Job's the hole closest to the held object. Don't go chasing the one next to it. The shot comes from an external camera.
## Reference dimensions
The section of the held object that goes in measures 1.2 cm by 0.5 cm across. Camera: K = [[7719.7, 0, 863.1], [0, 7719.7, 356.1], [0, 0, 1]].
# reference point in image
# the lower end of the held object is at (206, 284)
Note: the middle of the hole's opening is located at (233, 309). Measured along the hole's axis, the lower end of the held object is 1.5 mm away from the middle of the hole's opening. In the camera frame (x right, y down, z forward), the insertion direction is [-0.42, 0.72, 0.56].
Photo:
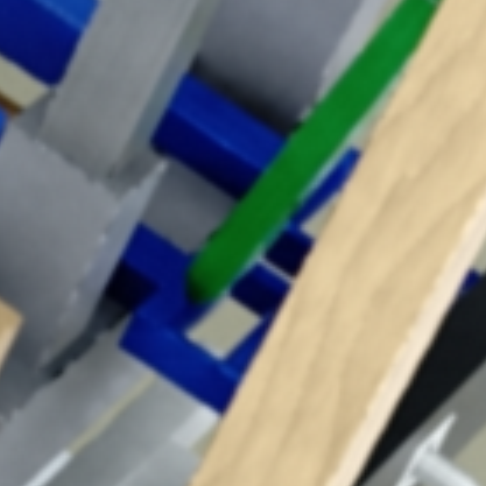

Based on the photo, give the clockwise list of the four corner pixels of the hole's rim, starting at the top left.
(174, 324), (242, 260), (291, 294), (224, 358)
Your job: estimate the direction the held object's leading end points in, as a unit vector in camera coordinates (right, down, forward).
[-0.55, 0.62, 0.57]
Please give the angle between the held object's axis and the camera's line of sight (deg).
52.7 degrees
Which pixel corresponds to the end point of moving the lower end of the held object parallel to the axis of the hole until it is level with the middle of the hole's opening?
(201, 294)
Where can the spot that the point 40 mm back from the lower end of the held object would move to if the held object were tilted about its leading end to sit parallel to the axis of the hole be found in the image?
(337, 30)
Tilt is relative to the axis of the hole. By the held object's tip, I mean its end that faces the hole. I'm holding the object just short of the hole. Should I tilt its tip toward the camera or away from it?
Toward the camera.
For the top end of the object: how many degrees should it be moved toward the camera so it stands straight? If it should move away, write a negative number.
-2.0°
